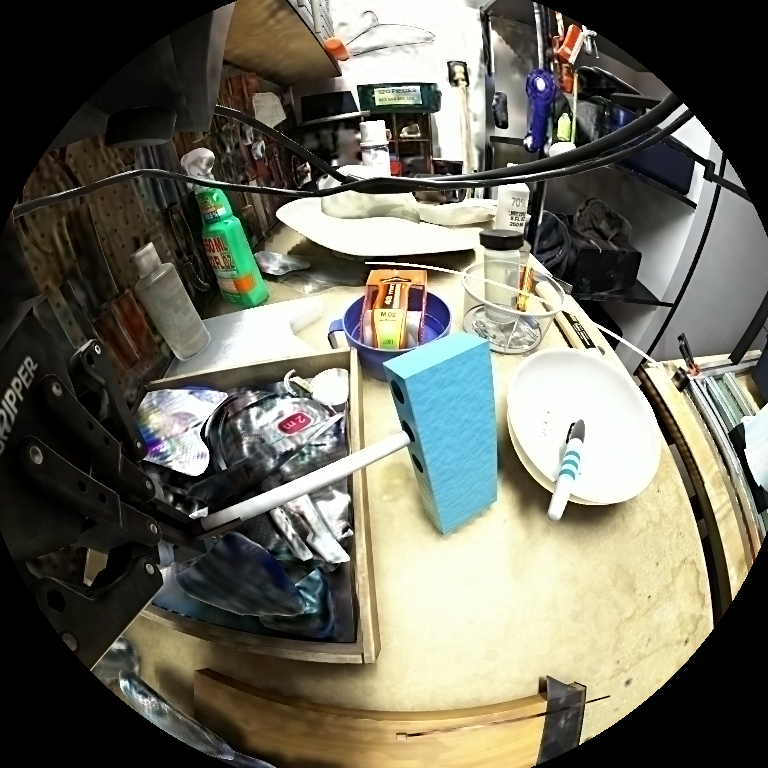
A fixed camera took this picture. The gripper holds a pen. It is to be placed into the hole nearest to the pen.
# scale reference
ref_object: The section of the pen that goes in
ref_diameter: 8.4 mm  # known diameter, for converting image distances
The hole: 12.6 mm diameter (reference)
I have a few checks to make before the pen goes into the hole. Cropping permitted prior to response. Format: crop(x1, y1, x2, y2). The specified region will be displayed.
crop(340, 370, 440, 470)
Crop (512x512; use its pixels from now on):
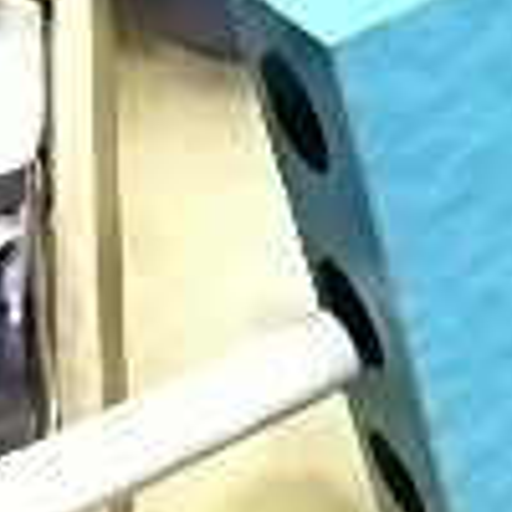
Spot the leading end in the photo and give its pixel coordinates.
x=338, y=345
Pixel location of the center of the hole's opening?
x=350, y=313
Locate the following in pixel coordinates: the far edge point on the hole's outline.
x=337, y=320
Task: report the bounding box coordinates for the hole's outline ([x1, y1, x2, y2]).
[319, 257, 383, 369]
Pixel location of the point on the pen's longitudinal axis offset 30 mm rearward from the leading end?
x=72, y=474
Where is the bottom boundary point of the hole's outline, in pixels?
x=379, y=369
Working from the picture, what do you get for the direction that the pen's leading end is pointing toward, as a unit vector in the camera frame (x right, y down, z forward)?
[0.86, -0.36, 0.35]
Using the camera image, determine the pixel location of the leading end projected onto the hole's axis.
x=333, y=322
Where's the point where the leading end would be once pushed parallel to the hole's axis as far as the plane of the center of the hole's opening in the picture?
x=354, y=336
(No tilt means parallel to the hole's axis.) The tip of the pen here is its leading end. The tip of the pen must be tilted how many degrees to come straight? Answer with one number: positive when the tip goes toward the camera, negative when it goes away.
+7°
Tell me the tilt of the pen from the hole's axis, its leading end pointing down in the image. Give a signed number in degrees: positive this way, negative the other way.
0
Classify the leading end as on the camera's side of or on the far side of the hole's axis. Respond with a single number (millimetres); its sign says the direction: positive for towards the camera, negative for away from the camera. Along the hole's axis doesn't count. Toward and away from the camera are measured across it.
-2.7
